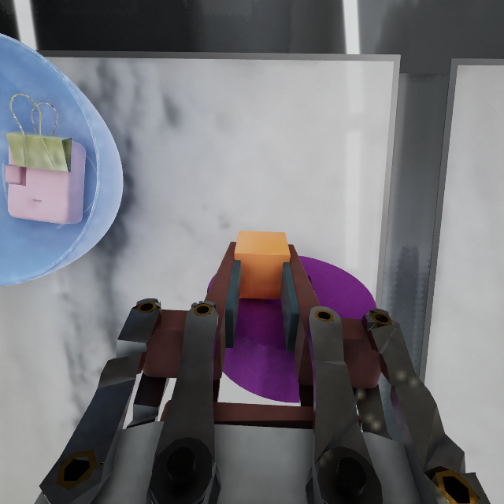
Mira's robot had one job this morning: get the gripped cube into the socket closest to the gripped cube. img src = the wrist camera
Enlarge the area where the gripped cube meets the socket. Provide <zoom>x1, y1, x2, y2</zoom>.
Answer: <zoom>150, 160, 370, 380</zoom>
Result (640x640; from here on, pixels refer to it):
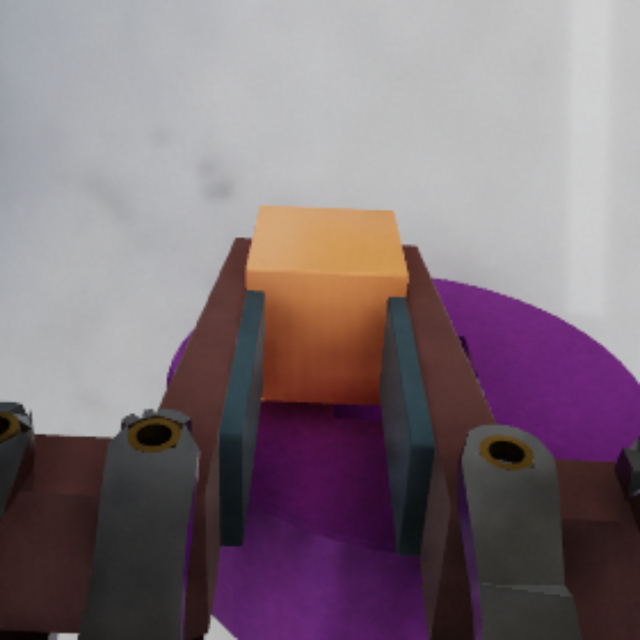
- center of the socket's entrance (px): (405, 373)
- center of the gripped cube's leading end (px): (320, 360)
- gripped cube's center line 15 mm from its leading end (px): (323, 294)
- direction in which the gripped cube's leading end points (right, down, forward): [-0.03, 0.90, 0.44]
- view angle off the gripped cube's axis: 57°
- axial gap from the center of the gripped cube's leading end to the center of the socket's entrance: 2.1 mm
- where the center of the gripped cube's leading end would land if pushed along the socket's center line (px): (320, 369)
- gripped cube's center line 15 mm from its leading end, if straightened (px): (324, 294)
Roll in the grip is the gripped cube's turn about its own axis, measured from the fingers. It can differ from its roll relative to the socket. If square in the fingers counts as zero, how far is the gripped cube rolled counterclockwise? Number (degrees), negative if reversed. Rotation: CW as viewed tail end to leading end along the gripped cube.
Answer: 0
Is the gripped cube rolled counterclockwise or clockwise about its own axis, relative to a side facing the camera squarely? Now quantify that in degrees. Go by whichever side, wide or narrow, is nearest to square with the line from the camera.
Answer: counterclockwise, 1°
